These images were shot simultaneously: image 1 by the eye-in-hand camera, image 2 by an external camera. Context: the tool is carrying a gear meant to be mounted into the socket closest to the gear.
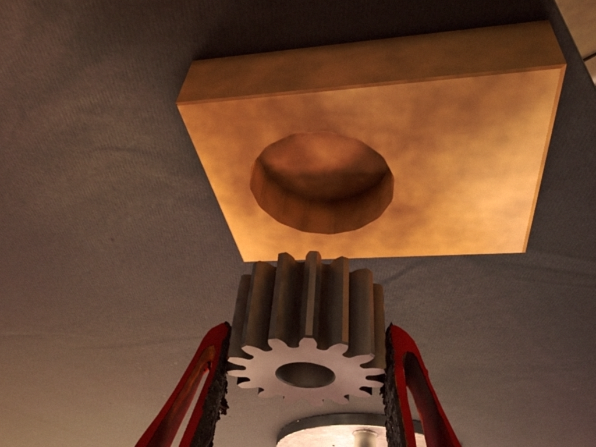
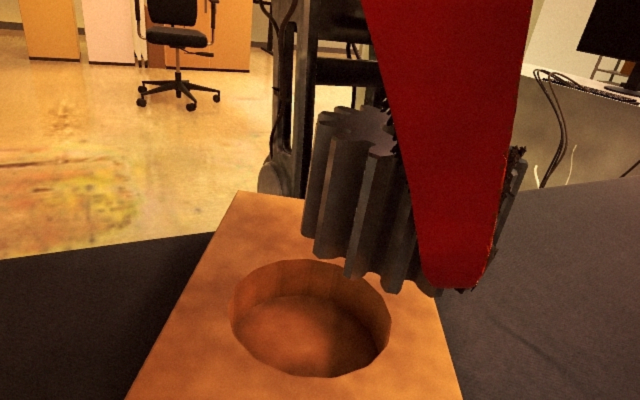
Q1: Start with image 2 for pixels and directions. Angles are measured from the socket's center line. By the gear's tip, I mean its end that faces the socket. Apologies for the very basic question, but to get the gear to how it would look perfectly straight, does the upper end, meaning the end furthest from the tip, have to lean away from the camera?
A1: No
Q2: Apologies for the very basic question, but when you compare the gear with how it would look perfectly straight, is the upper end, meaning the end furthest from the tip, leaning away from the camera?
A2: Yes
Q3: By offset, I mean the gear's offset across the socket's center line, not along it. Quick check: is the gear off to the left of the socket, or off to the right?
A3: It's off to the right.
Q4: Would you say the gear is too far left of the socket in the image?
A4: No
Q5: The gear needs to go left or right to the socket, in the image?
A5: Left
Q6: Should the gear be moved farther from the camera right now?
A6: Yes
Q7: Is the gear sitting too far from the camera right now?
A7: No
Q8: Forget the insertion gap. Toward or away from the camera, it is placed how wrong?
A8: Too much toward the camera
